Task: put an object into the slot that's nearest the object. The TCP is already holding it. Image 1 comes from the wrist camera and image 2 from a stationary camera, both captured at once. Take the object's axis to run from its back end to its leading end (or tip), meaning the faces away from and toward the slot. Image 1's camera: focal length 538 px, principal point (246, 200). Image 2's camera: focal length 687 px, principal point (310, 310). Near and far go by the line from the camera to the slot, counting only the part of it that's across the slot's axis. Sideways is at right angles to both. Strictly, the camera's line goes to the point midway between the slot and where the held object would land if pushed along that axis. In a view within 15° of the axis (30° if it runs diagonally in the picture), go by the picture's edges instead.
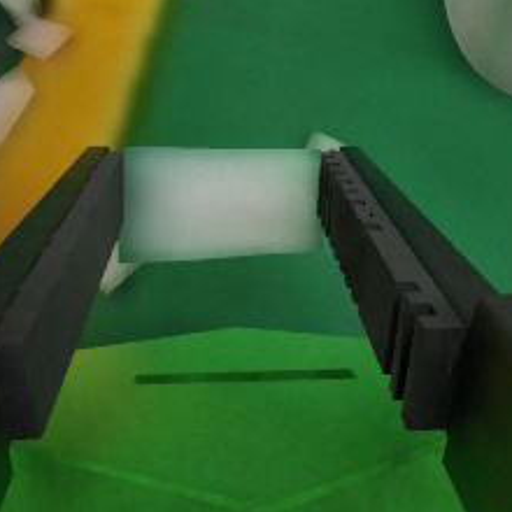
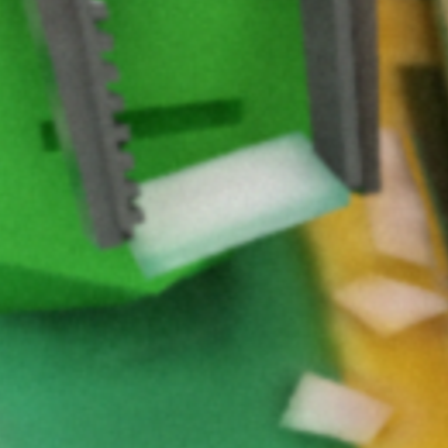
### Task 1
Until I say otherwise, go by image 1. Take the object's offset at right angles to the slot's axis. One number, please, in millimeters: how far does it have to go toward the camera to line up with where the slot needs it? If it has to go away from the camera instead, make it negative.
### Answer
-2.0 mm
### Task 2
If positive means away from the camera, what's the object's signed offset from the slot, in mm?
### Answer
-2.0 mm
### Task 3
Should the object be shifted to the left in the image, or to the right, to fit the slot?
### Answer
It should be shifted to the right.
